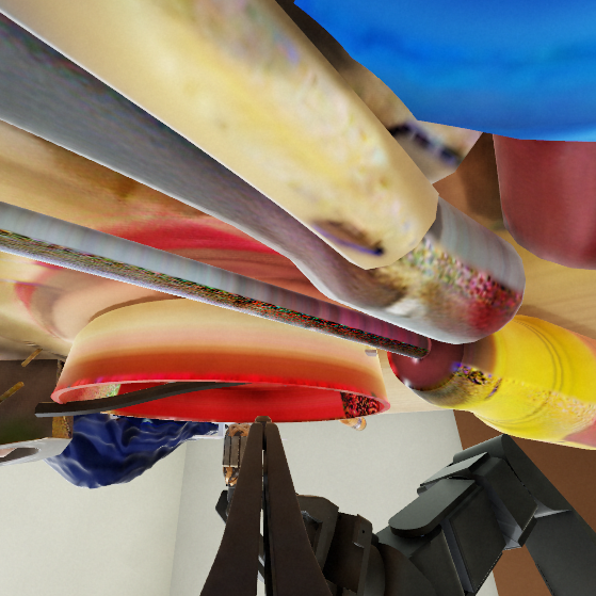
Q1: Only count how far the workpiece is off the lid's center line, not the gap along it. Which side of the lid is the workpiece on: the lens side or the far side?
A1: the lens side
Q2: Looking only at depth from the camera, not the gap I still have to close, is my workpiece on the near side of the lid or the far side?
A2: It's on the near side.
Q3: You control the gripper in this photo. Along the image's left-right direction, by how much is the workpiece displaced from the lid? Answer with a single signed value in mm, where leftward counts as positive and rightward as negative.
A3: -11.9 mm
